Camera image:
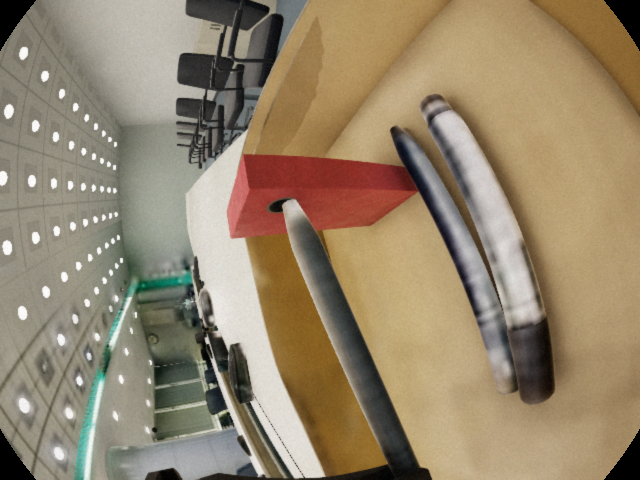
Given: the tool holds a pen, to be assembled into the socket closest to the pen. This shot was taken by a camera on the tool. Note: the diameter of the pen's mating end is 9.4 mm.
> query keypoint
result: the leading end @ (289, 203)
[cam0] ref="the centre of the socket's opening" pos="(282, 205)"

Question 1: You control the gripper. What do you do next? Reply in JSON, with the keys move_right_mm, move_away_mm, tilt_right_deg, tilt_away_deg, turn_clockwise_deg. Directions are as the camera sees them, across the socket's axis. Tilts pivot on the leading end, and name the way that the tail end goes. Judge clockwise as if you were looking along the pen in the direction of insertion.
{"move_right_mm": -2.9, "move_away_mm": 7.3, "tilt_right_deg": -7, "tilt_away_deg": 0, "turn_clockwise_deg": 0}
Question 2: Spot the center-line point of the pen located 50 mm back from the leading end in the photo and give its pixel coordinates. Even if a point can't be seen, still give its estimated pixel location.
(342, 328)
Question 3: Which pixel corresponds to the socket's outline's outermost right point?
(295, 202)
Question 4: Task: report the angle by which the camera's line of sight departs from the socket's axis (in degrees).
64°
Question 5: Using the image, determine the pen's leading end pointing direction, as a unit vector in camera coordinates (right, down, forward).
[-0.39, -0.88, 0.26]
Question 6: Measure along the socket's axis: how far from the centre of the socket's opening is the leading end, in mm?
3.3 mm
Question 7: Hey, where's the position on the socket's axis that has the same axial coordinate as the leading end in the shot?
(284, 212)
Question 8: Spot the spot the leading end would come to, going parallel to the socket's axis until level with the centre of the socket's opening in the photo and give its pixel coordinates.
(287, 196)
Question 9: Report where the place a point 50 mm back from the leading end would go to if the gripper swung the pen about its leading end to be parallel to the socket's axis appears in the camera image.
(325, 334)
